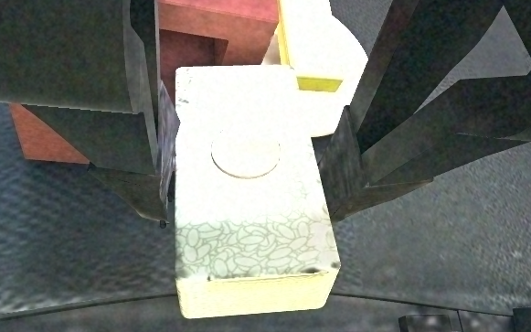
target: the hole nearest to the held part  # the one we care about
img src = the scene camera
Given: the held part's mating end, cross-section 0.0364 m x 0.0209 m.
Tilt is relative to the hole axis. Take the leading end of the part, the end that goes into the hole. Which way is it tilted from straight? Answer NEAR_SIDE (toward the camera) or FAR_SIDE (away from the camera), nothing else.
FAR_SIDE
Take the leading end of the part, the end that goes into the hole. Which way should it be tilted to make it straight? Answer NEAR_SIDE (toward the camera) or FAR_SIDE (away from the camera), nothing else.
NEAR_SIDE
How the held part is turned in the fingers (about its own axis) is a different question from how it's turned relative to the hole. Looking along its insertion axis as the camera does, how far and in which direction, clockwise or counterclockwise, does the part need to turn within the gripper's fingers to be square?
It needs to turn 8° clockwise in the fingers.
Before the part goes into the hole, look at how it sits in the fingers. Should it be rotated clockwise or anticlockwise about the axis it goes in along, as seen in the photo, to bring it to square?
It should be rotated clockwise.
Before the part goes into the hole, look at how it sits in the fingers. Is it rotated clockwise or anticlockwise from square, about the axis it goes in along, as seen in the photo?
It's rotated anticlockwise from square.
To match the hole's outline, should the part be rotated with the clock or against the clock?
with
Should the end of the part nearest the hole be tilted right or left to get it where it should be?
right
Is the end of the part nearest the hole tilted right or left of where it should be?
left
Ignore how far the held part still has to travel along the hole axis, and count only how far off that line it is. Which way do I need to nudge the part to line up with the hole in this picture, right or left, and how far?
Left, 23.0 mm
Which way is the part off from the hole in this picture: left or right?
right
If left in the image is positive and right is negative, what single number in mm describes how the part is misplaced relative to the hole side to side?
-23.0 mm
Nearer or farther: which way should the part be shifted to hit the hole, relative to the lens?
Nearer
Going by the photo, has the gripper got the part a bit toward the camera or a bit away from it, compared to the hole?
A bit away from the camera, 5.9 mm.
